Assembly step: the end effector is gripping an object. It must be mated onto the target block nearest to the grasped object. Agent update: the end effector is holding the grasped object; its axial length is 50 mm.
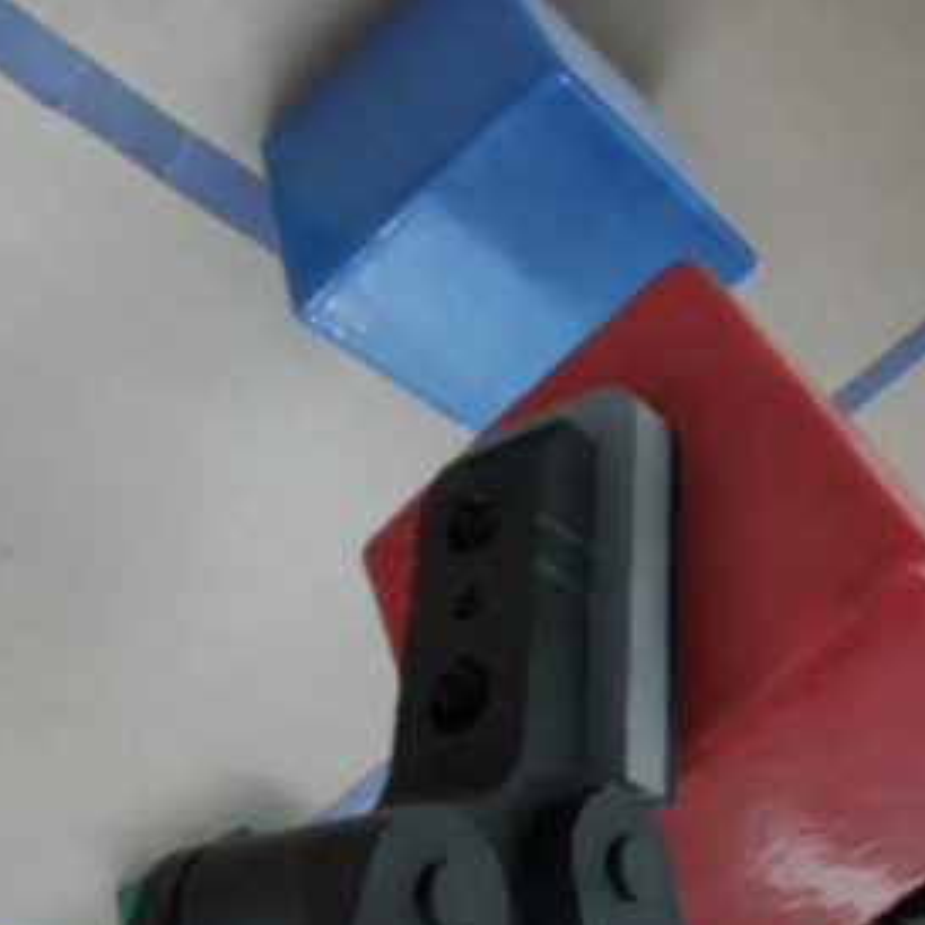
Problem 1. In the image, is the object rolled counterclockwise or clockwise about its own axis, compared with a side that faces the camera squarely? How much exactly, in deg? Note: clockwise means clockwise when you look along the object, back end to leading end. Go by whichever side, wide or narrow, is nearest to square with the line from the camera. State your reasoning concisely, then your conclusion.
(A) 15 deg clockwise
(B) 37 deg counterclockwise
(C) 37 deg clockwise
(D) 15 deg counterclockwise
Across its leading end, its midline runs from (491,629) to (794,362)
Square to the camera, that would run from (461,604) to (815,394)
So it's rolled about 15° counterclockwise
So: D

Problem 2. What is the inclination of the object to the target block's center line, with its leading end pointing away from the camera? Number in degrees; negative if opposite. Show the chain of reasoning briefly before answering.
If it were straight, the object would be seen about 50° from end-on
It's seen about 46° from end-on
Its back end leans 50 - 46 = 4° closer to the camera, so its leading end points farther from the camera
So: 4

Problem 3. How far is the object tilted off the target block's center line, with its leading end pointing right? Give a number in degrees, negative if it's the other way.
-4

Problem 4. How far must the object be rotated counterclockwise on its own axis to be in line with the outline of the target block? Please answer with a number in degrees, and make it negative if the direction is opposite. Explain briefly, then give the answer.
Across its leading end, its midline runs from (491,629) to (794,362)
Matched to the target block, that would run from (496,631) to (790,358)
So it's rolled about 2° clockwise
So: 2

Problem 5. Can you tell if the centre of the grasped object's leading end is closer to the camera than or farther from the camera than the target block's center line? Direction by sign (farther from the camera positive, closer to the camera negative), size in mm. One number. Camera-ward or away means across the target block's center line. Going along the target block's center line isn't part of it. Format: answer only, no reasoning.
0.3

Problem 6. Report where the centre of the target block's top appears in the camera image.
(540,291)

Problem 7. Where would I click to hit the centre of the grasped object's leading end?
(638,499)

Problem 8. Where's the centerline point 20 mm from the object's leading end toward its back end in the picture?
(707,615)

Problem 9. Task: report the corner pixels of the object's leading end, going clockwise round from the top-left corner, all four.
(349,545), (678,240), (885,459), (609,695)

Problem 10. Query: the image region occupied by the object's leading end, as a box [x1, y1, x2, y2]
[349, 240, 885, 695]

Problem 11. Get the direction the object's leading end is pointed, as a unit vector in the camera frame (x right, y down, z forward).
[-0.41, -0.61, 0.67]
